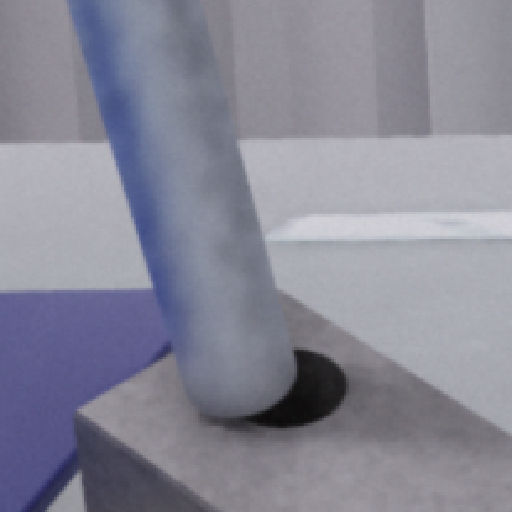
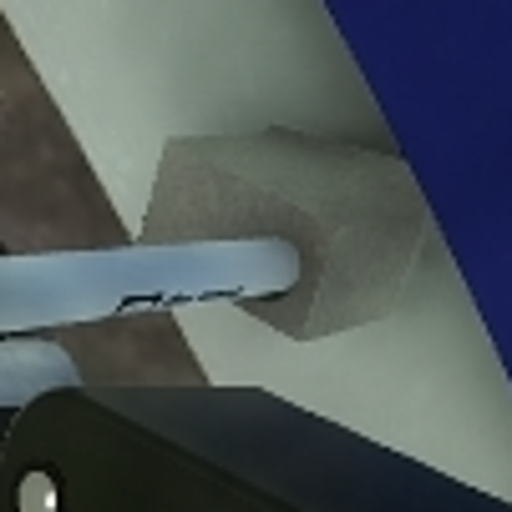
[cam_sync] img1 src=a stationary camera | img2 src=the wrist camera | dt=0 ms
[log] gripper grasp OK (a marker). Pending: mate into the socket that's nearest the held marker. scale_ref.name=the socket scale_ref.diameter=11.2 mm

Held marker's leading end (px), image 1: x=242, y=384
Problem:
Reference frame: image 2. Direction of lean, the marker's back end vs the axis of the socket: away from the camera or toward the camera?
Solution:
Toward
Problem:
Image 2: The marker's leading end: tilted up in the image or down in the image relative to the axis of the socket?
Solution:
Down
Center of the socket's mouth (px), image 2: x=268, y=273
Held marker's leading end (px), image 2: x=278, y=264
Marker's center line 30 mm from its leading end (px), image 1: x=166, y=117
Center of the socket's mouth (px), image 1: x=285, y=387
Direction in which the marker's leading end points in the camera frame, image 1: [0.11, 0.74, 0.66]
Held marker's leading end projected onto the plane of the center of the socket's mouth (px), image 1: x=243, y=394
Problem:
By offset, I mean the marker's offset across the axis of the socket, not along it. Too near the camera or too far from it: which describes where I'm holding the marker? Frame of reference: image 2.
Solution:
Too near the camera.
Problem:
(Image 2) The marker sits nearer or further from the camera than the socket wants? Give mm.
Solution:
Nearer, 3.5 mm.
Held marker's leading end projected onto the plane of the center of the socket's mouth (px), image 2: x=281, y=263
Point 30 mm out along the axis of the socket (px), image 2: x=170, y=294
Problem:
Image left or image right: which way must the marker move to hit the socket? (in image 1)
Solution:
Image right
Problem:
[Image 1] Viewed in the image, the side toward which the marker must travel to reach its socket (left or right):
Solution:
Right
